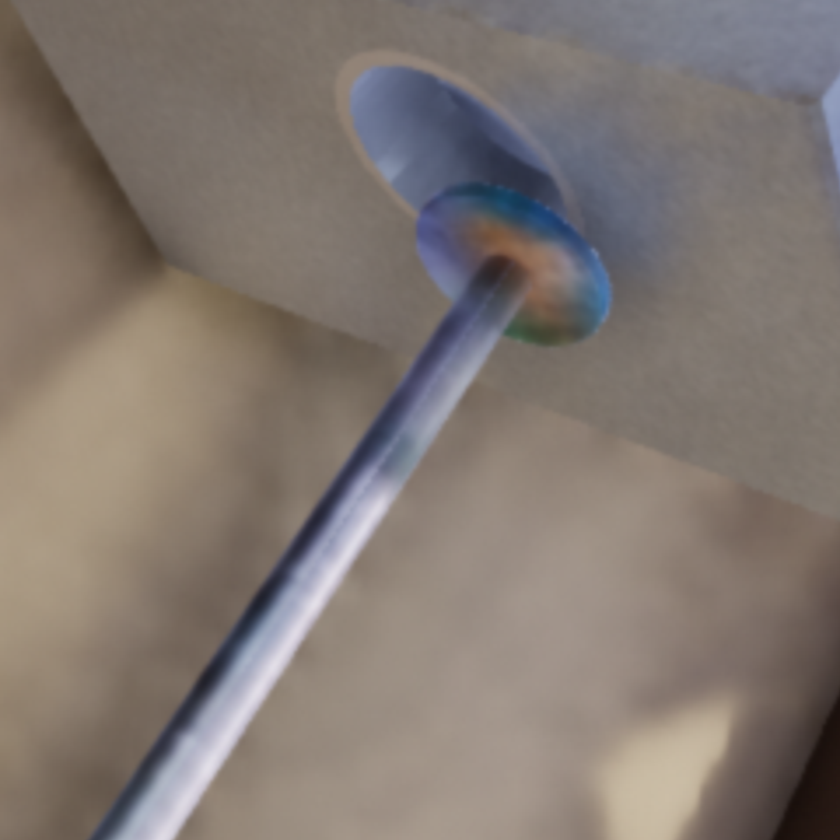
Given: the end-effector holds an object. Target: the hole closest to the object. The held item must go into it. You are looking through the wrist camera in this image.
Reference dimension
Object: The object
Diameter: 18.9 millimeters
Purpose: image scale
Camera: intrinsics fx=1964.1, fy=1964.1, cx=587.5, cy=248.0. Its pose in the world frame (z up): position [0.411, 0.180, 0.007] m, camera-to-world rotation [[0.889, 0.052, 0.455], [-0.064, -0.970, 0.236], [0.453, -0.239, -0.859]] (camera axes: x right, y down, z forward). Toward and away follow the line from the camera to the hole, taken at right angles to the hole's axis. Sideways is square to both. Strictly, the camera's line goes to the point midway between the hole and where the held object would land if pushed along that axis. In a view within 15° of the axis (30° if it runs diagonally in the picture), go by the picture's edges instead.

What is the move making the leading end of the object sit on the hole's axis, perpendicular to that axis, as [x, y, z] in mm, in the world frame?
[-6.6, 5.8, -4.6]

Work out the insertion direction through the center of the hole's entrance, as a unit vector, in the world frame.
[0.67, 0.75, 0.00]

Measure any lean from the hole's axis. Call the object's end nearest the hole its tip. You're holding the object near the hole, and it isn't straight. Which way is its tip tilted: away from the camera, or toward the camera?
away

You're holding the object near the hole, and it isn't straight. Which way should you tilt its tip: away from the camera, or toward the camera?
toward

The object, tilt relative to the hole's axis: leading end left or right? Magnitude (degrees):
Left, 4 degrees

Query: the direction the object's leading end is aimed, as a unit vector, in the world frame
[0.62, 0.77, -0.14]

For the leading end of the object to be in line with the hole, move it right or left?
Left

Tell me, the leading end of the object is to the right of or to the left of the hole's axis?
Right
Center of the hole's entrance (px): [457, 167]
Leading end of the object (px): [516, 259]
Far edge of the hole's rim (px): [421, 215]
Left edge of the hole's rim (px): [354, 81]
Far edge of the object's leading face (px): [478, 302]
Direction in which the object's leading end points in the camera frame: [0.44, -0.68, 0.58]
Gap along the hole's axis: 5 mm
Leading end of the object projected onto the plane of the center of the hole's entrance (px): [547, 221]
